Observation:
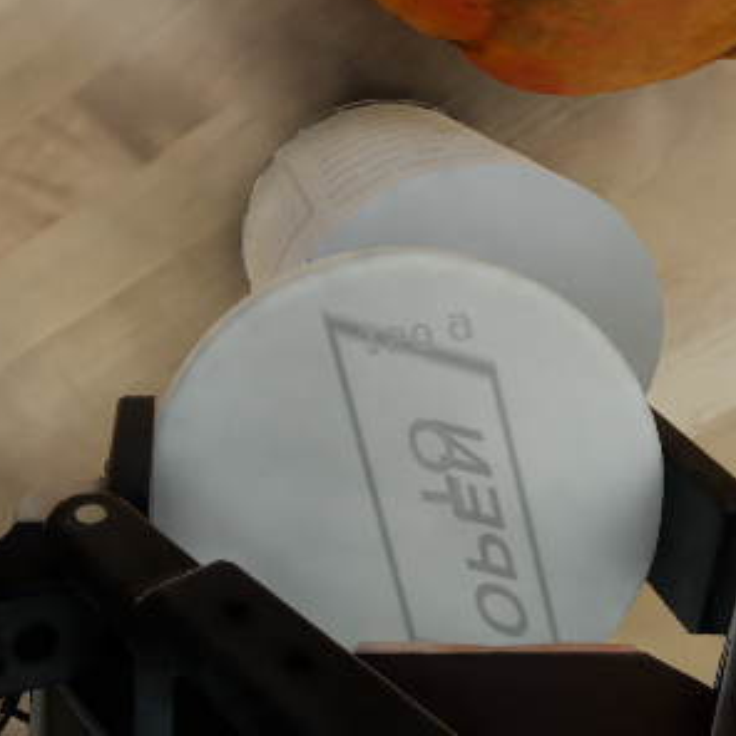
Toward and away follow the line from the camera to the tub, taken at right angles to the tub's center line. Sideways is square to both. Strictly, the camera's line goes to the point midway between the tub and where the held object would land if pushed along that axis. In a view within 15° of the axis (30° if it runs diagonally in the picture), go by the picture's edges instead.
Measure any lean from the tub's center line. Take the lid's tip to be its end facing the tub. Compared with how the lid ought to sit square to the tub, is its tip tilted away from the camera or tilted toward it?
Away from the camera
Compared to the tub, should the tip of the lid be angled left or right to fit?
Right.
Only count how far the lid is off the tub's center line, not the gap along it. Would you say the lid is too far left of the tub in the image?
Yes
